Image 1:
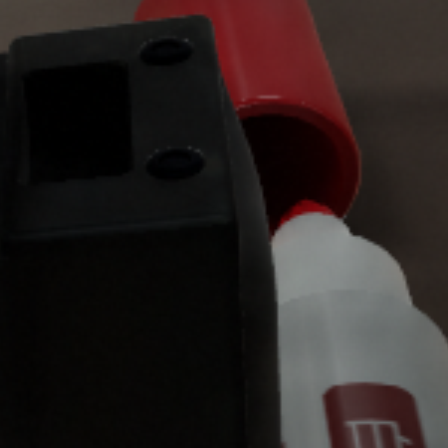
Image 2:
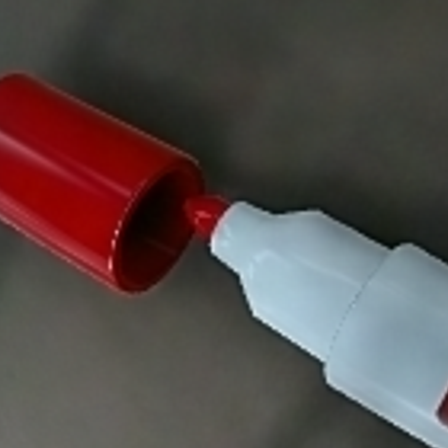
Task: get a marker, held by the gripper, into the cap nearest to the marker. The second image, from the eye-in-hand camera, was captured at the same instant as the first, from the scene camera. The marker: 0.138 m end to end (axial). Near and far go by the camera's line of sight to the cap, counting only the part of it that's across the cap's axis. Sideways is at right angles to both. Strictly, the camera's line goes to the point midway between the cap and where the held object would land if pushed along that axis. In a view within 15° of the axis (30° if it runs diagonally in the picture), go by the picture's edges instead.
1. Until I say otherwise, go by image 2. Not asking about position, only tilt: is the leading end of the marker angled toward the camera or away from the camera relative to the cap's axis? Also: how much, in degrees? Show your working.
Leading end at [188, 202]
20 mm back along its center line: [334, 292]
If it were straight, that would be at [339, 281]
The difference has a component of 0.9 px away from the camera
At about 2.61 px/mm, that's 0.9 / 2.61 = 0.3 mm
Its tail end leans asin(0.3 / 20) = 1° that way, so its leading end points toward the camera
Answer: Toward, 1°

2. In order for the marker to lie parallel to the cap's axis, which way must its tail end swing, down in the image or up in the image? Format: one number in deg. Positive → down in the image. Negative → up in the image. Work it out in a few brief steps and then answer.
Leading end at [188, 202]
20 mm back along its center line: [334, 292]
If it were straight, that would be at [339, 281]
The difference has a component of 12.1 px down in the image
At about 9.75 px/mm, that's 12.1 / 9.75 = 1.2 mm
Its tail end leans asin(1.2 / 20) = 3° that way, so its leading end points up in the image
Answer: -3
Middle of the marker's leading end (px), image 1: [304, 207]
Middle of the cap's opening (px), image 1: [259, 185]
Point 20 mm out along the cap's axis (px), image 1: [296, 320]
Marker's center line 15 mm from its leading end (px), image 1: [322, 308]
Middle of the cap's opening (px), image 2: [160, 227]
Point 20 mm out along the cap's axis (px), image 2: [308, 307]
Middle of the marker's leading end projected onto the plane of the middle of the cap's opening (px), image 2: [177, 196]
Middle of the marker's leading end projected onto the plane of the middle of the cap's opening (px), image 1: [301, 197]

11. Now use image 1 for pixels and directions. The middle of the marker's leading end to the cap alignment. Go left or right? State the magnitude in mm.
Left, 3.0 mm

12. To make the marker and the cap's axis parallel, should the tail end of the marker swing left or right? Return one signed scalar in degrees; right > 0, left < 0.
3

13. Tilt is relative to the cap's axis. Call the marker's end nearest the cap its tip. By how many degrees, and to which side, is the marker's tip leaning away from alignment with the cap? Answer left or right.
3 degrees, right
